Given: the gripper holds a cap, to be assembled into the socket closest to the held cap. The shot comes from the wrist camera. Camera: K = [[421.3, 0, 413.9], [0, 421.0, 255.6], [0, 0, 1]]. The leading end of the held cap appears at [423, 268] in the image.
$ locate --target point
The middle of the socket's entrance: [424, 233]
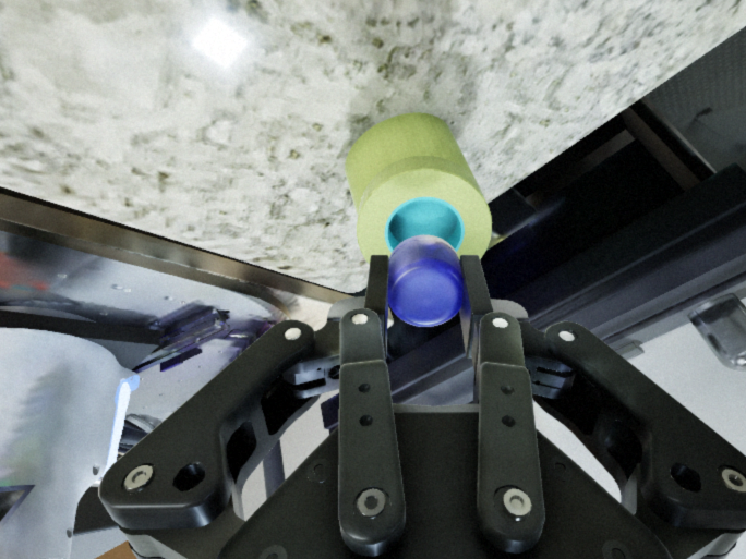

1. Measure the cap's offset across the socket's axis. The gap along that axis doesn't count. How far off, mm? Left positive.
2.3 mm
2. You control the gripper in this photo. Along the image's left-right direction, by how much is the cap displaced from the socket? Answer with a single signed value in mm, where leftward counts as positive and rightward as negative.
+2.3 mm
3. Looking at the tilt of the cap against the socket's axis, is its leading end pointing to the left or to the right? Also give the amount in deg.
0 degrees
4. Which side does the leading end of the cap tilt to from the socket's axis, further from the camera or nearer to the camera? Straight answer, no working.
further
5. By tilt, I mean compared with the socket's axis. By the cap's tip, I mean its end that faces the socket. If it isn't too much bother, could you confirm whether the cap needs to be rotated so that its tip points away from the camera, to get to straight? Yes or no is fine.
No
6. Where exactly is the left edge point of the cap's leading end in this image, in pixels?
[387, 272]
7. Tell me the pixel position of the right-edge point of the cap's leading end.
[460, 263]
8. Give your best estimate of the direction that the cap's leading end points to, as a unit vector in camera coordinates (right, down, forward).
[-0.03, -0.44, 0.90]
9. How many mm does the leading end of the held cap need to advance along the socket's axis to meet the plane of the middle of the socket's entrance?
29.0 mm
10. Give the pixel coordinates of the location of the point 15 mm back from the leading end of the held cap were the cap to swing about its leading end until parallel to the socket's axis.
[426, 289]
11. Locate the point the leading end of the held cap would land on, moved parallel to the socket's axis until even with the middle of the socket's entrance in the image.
[419, 234]
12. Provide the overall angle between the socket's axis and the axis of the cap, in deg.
6
